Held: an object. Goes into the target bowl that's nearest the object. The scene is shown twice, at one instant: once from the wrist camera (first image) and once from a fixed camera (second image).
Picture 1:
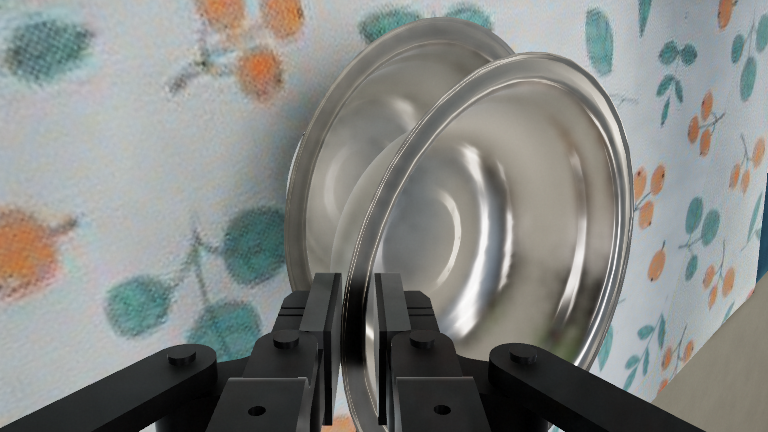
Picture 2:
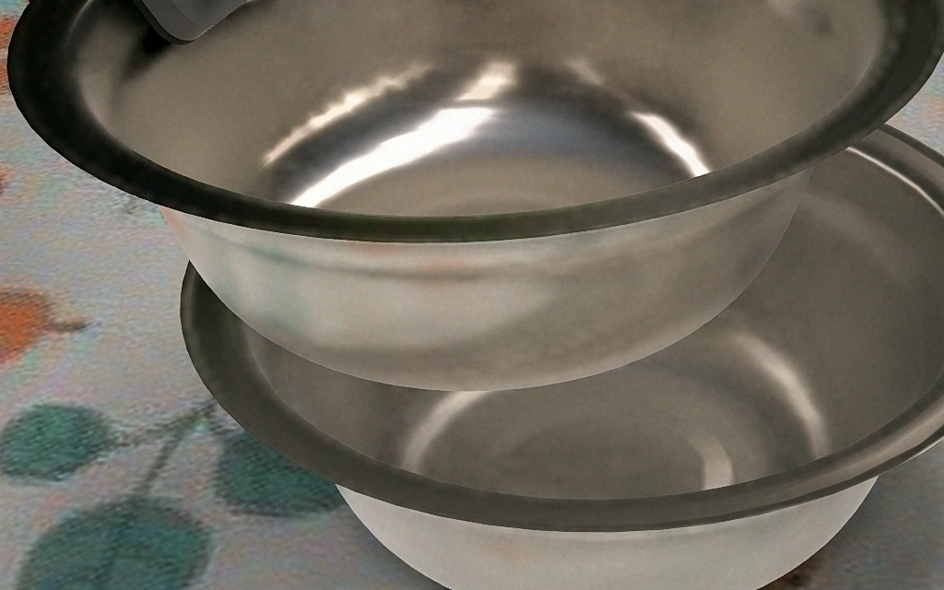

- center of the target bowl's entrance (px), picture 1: (440, 206)
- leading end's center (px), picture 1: (417, 244)
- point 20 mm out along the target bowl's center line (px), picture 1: (481, 218)
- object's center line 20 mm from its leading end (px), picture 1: (458, 259)
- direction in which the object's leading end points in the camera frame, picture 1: [-0.65, -0.21, 0.73]
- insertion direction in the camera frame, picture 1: [-0.64, -0.21, 0.74]
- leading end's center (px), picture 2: (488, 262)
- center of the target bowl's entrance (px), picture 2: (599, 260)
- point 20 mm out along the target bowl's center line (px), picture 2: (597, 150)
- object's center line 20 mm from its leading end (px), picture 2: (482, 150)
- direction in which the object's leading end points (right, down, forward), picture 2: [0.05, 0.84, 0.55]
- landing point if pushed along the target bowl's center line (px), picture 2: (489, 278)
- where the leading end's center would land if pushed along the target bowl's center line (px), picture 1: (411, 242)

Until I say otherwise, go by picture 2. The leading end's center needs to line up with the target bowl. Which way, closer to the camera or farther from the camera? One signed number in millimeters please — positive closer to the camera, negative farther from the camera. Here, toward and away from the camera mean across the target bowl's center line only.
-4.0

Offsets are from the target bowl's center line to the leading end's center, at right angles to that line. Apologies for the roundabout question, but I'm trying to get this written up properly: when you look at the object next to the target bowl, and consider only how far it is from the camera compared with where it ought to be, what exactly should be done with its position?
Move it farther from the camera

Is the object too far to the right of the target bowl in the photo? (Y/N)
N

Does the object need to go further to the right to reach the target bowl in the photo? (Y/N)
Y
